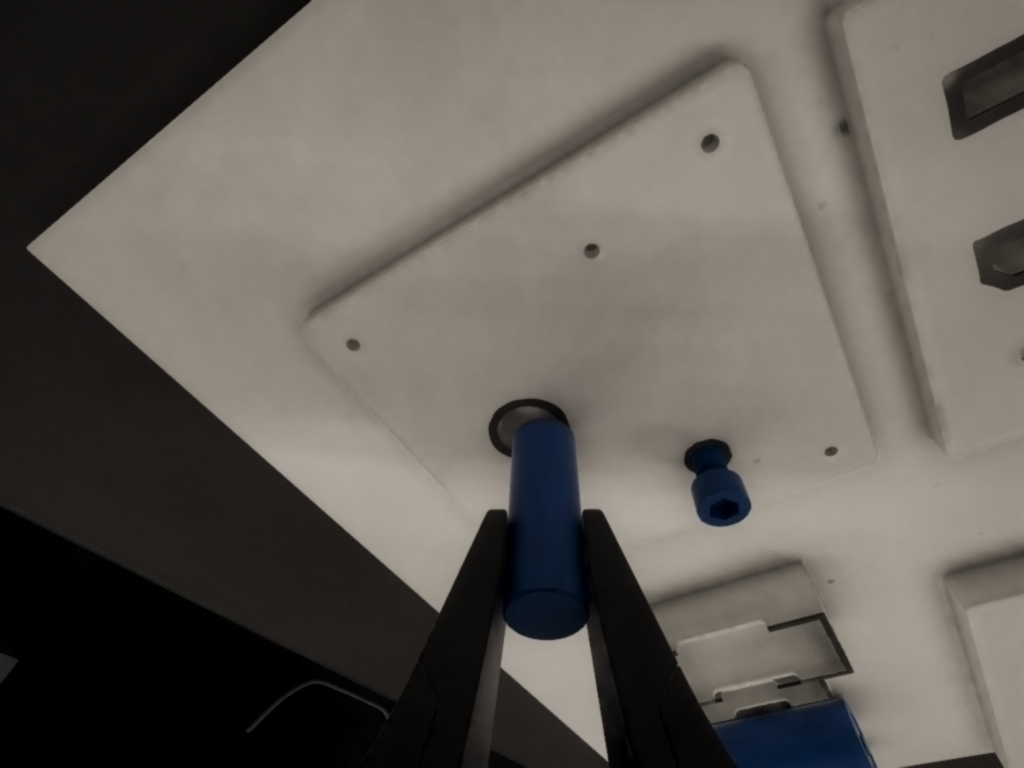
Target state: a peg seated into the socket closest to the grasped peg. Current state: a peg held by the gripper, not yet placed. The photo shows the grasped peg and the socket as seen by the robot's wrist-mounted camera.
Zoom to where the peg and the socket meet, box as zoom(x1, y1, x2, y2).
zoom(420, 360, 740, 680)
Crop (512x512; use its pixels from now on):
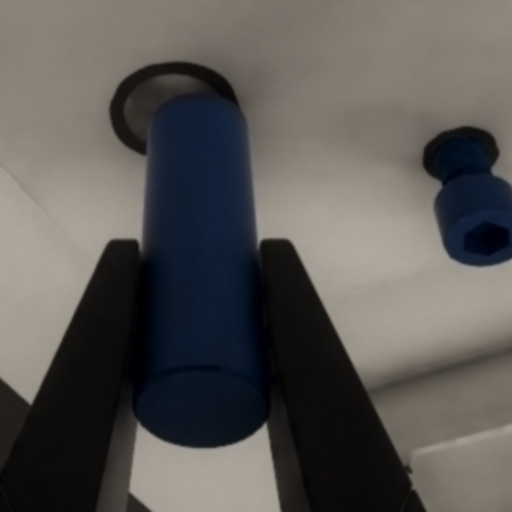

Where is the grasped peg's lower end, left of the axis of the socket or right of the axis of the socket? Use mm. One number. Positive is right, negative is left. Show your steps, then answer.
Leading end at (198, 130), socket at (174, 114)
Gap along the axis ≈ 5.7 mm
Pushed straight in, it lands at (198, 107)
Its miss has a component of 23.6 px right
Scale that way ≈ 6.0 px/mm
Offset = 23.6 / 6.0 = 3.9 mm
Final answer: 3.9

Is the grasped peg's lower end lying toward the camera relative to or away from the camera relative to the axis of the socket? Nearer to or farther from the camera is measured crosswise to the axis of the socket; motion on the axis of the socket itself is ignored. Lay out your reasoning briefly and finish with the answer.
Leading end at (198, 130), socket at (174, 114)
Gap along the axis ≈ 5.7 mm
Pushed straight in, it lands at (198, 107)
Its miss has a component of 7.9 px toward the camera
Scale that way ≈ 4.61 px/mm
Offset = 7.9 / 4.61 = 1.7 mm
Final answer: toward
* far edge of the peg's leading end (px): (197, 167)
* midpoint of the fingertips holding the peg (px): (189, 256)
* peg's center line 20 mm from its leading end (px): (199, 220)
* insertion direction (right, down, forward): [0.05, -0.58, 0.81]
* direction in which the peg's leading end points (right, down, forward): [0.04, -0.56, 0.82]
